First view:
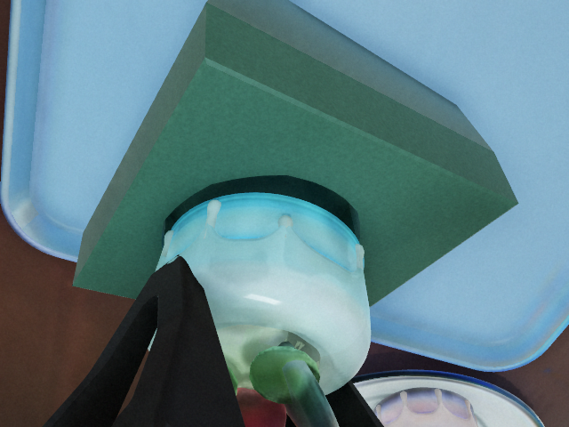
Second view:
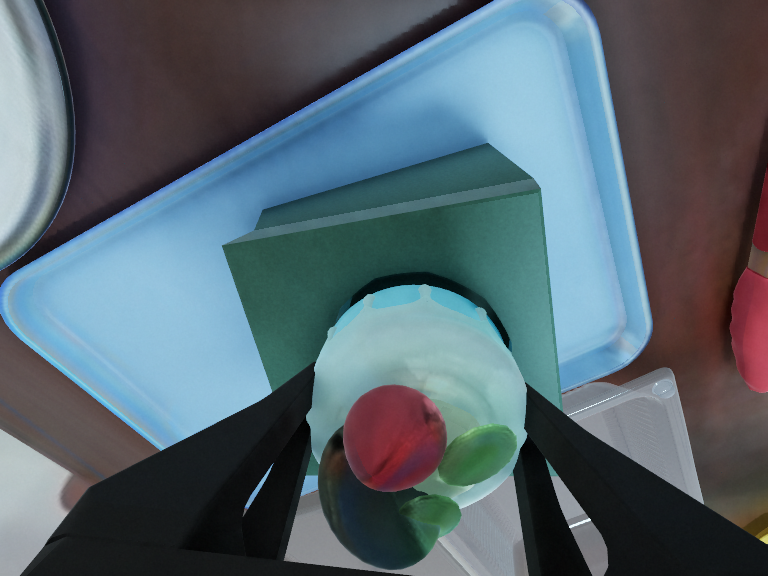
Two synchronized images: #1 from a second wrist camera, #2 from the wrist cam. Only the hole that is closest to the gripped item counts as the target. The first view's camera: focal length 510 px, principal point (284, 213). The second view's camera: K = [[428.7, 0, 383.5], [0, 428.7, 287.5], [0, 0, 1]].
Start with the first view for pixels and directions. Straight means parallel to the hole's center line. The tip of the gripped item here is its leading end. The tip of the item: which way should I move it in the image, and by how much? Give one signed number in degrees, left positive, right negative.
8°
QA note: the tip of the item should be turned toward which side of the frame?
Left
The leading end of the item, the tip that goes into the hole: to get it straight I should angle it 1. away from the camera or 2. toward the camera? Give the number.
2
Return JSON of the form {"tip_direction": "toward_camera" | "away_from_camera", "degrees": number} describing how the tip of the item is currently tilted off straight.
{"tip_direction": "away_from_camera", "degrees": 6}
